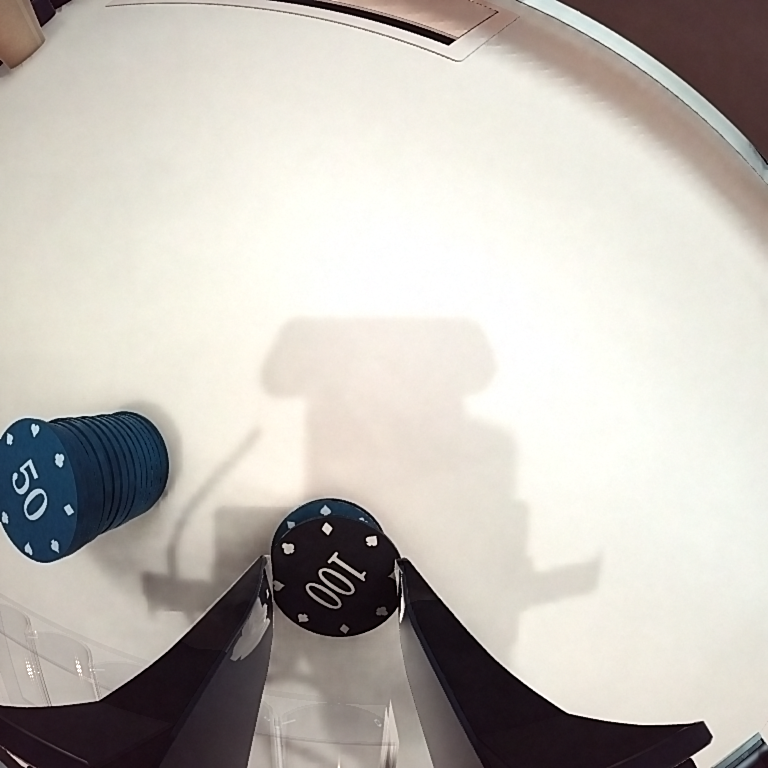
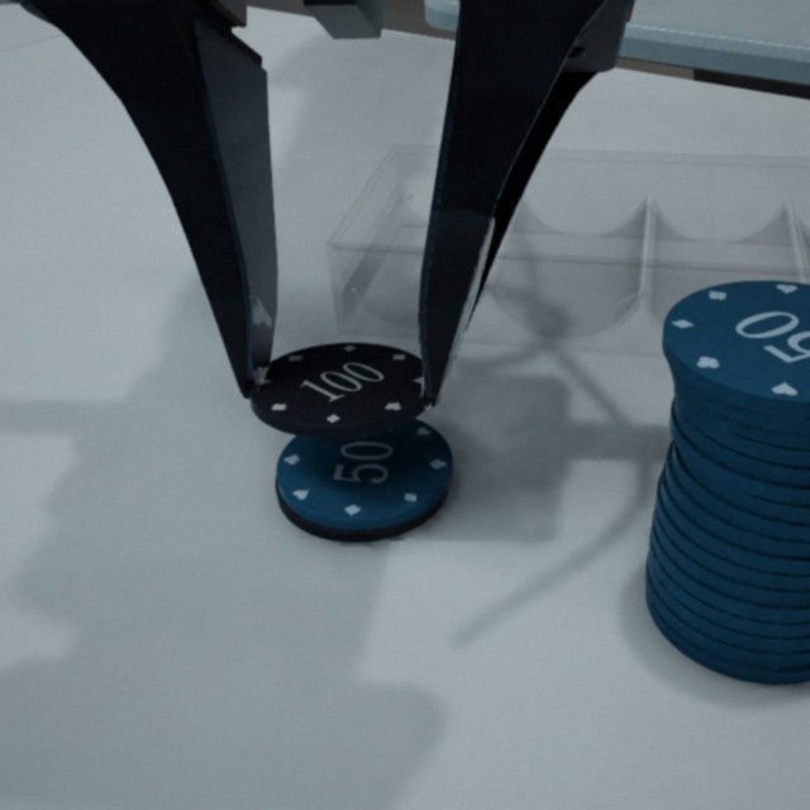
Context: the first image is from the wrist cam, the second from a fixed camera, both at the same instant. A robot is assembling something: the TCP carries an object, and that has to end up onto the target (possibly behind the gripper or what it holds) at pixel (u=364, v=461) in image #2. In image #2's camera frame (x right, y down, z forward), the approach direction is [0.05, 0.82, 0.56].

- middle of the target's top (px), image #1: [328, 558]
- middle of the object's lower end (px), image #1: [336, 577]
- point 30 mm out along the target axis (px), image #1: [320, 591]
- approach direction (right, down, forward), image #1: [-0.07, 0.16, 0.98]
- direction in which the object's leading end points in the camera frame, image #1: [-0.07, 0.05, 1.00]
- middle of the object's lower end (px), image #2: [342, 393]
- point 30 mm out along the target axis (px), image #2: [353, 343]
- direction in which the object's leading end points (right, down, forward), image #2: [0.03, 0.88, 0.47]
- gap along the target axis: 17.2 mm
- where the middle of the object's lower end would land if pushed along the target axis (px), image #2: [349, 458]
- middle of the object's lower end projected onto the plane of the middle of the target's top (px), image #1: [339, 560]

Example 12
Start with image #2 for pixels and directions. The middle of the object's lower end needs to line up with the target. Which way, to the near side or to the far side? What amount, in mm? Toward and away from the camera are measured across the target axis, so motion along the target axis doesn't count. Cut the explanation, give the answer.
near side, 1.5 mm

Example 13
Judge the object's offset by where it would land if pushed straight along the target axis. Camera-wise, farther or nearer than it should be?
Farther

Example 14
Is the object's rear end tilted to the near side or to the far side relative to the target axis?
far side

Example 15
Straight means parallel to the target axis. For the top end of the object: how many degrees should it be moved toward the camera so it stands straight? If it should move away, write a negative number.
+6.3°

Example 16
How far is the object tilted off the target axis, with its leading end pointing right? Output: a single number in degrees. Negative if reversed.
-1.7

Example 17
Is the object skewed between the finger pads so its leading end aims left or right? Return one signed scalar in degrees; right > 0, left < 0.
-0.1

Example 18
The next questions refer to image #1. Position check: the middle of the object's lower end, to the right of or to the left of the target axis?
right
